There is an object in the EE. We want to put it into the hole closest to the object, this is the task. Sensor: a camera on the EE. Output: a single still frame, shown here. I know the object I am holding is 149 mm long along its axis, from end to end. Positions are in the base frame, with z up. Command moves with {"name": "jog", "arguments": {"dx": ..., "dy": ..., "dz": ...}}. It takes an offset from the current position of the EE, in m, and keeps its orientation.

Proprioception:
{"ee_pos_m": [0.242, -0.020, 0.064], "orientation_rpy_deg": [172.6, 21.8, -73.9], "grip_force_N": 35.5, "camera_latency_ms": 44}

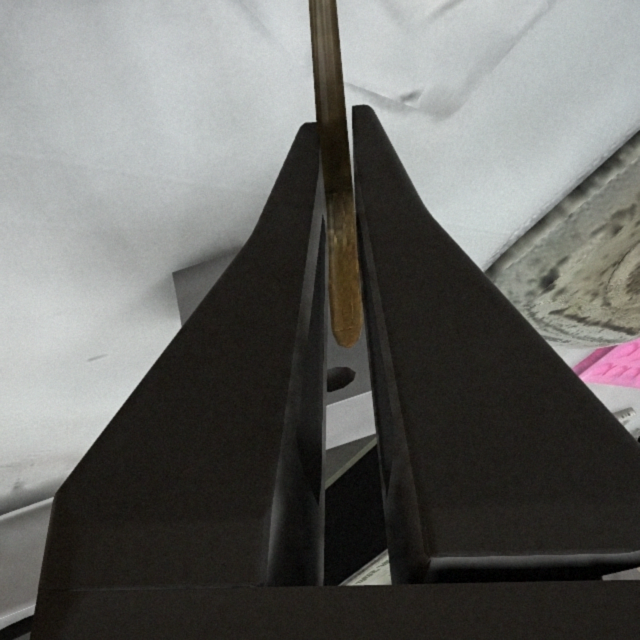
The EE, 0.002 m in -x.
{"name": "jog", "arguments": {"dx": -0.002, "dy": 0.000, "dz": 0.000}}
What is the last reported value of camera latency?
44 ms
